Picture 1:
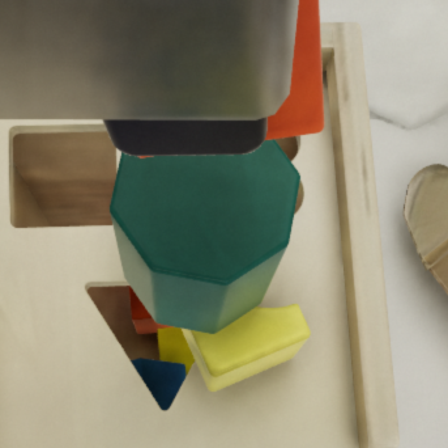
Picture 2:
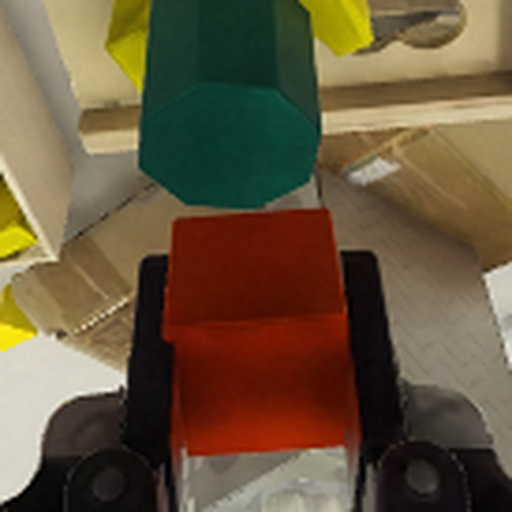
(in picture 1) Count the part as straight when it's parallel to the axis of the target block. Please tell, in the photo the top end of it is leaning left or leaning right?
left
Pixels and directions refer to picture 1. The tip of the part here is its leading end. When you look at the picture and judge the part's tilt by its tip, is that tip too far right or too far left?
The tip is too far right.
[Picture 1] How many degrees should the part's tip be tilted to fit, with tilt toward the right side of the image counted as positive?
-14°
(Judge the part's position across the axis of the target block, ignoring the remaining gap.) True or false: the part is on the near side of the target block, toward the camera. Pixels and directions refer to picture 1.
False
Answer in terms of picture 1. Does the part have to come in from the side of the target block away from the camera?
Yes
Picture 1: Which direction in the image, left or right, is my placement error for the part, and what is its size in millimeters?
Right, 2.5 mm
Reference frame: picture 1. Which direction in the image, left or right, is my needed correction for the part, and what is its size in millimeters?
Left, 2.5 mm
